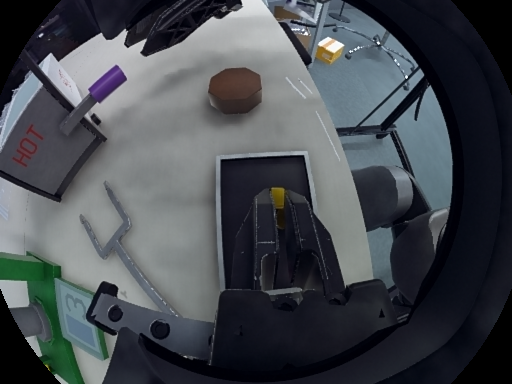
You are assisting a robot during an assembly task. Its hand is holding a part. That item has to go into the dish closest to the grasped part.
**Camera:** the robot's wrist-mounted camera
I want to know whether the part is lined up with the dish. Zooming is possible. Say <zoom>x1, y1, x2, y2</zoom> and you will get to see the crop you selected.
<zoom>100, 50, 350, 300</zoom>
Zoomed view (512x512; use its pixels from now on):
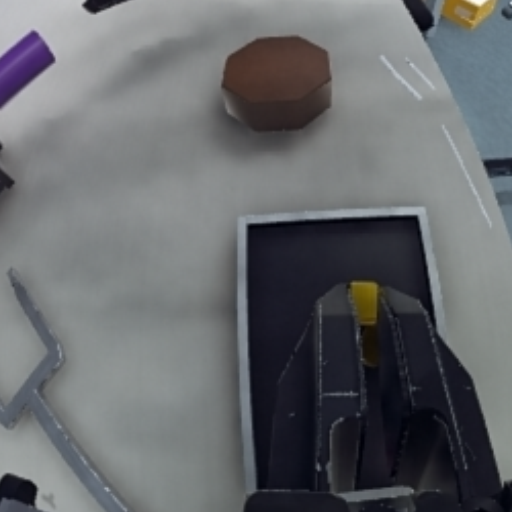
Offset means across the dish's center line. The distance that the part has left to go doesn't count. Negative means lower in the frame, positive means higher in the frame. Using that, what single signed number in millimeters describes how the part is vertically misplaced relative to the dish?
+11.4 mm
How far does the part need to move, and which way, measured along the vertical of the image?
11.4 mm toward the bottom
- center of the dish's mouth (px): [345, 347]
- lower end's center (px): [362, 306]
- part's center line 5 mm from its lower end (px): [363, 303]
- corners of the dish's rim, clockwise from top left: [245, 223], [418, 213], [452, 478], [255, 498]
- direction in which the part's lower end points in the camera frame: [0.04, 0.20, 0.98]
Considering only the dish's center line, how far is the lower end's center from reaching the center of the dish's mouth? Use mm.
Hard to tell when looking along the axis: roughly 1 to 13 mm. A side view would help.
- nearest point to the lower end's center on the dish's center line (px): [346, 345]
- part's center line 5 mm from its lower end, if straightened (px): [364, 301]
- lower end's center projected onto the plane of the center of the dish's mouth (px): [360, 310]
